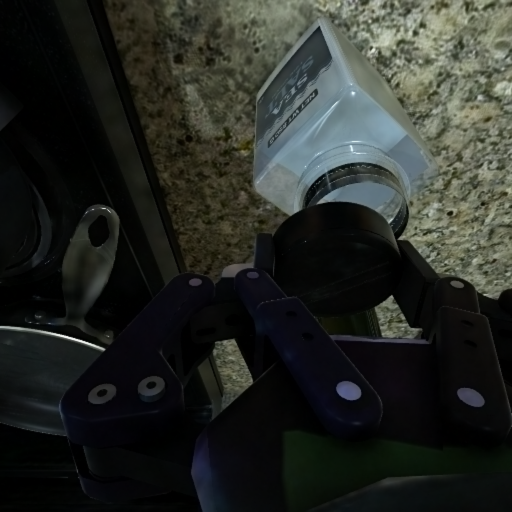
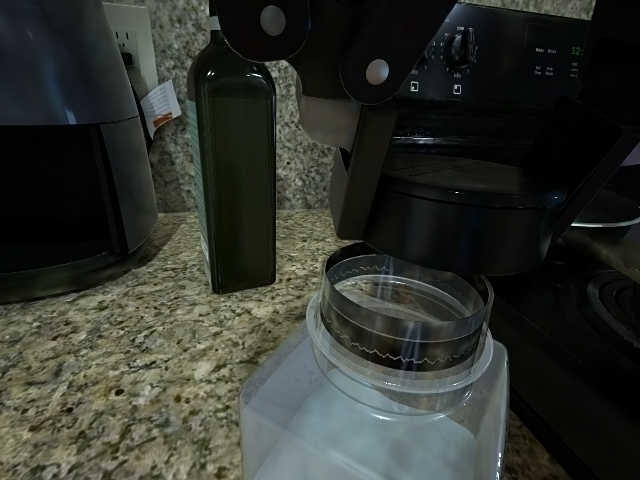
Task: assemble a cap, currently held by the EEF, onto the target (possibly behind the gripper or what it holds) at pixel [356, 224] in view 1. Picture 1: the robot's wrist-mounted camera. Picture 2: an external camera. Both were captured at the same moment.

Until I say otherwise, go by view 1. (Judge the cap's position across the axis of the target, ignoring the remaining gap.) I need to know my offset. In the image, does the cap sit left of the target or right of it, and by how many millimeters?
Left of it, 13.7 mm
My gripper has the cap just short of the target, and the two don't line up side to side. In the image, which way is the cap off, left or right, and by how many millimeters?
Left, 13.7 mm
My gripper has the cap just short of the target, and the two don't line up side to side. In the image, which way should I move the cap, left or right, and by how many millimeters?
Right, 13.7 mm
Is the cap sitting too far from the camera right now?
Yes
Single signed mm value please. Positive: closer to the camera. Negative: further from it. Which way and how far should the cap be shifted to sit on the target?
1.9
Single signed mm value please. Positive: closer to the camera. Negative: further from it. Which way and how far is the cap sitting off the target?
-1.9
